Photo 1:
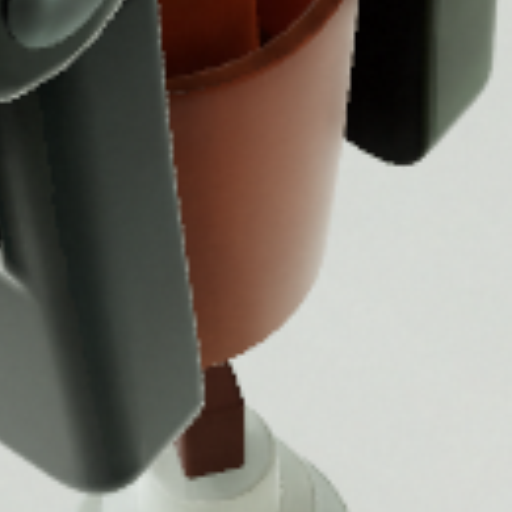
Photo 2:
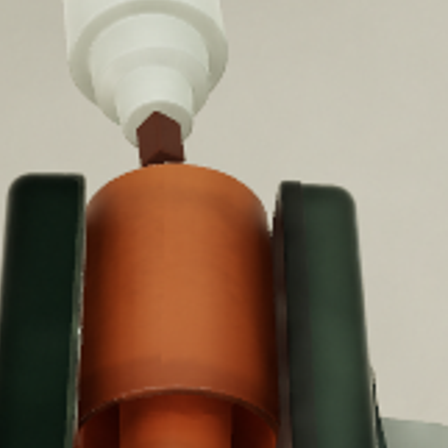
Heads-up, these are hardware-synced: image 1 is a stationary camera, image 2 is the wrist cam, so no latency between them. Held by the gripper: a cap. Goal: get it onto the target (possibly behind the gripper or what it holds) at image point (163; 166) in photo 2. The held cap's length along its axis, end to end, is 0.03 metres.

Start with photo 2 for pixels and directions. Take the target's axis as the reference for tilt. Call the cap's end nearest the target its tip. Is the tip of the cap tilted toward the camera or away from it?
toward

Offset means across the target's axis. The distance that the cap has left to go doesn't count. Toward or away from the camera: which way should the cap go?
Away from the camera

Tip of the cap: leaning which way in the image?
Right
